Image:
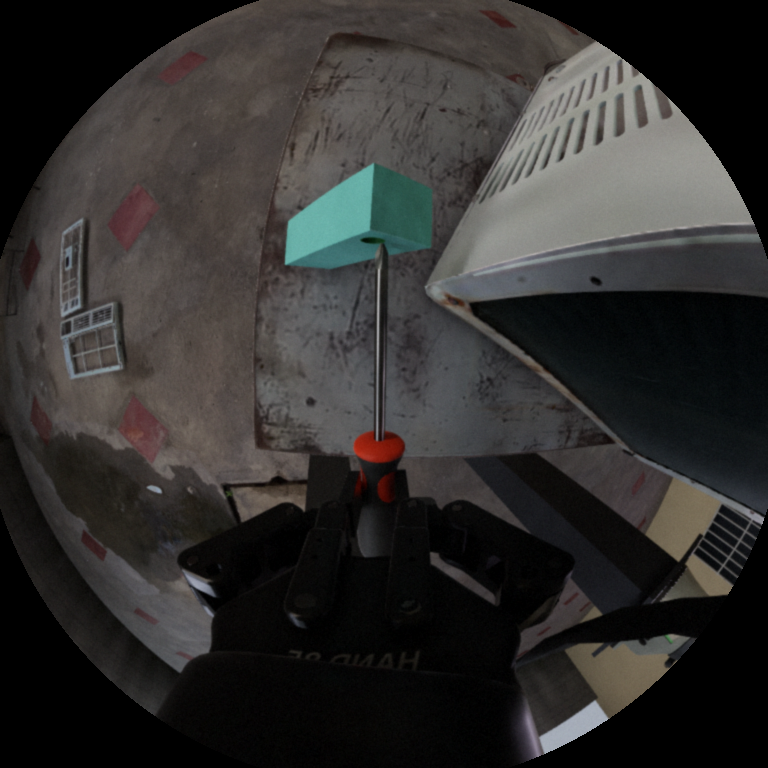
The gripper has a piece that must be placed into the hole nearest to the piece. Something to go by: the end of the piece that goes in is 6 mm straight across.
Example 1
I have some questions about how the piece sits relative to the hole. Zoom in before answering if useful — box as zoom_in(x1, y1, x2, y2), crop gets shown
zoom_in(340, 200, 440, 300)
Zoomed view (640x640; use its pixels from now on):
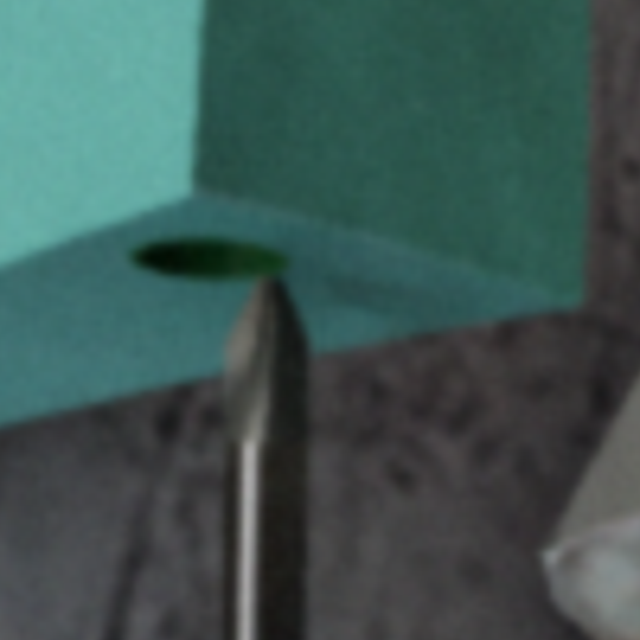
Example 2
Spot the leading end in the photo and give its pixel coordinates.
[269, 278]
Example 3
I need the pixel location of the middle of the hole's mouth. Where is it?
[209, 260]
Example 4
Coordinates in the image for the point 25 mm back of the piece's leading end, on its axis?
[263, 628]
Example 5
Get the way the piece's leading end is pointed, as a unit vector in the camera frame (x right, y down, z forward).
[0.02, -0.94, -0.35]
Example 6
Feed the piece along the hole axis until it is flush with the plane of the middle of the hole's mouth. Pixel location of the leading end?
[270, 263]
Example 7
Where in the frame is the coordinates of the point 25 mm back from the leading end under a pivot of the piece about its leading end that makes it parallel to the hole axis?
[253, 627]
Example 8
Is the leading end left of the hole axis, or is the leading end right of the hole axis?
right
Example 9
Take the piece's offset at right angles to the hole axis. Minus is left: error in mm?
4.2 mm
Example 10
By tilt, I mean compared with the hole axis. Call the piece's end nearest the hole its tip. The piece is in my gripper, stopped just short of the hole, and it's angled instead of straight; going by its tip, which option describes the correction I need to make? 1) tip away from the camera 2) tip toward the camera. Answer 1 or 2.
1
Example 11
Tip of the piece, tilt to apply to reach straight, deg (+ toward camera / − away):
-6.2°
